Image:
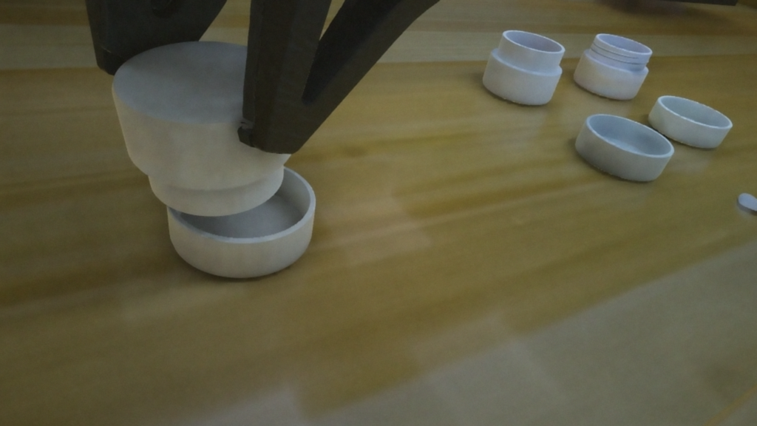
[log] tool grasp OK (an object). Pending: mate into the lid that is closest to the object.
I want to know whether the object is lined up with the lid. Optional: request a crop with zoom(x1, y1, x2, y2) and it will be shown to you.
zoom(40, 0, 360, 320)
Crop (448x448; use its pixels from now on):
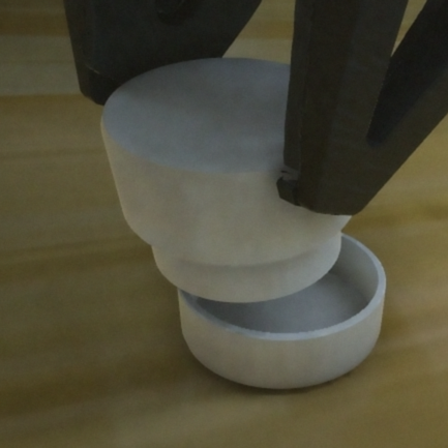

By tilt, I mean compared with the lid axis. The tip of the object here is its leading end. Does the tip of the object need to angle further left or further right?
Further left

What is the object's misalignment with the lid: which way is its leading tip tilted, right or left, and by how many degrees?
Right, 4.0 degrees

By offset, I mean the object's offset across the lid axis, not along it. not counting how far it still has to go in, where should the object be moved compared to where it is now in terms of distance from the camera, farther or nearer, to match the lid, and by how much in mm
nearer, 1.6 mm

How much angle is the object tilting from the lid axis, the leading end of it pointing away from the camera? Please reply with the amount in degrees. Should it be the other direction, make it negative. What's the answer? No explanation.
4.6

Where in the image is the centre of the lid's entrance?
(285, 272)

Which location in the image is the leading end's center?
(250, 241)

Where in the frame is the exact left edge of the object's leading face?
(154, 245)

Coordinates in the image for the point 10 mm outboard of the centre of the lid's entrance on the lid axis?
(286, 221)

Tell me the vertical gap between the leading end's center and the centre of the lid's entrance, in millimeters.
5.0 mm

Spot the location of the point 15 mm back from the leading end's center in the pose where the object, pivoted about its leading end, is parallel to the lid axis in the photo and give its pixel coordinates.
(248, 157)

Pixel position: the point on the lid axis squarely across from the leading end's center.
(286, 247)

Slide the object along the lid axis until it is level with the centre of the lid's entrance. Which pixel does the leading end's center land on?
(251, 267)

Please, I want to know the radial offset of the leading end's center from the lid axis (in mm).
5.8 mm
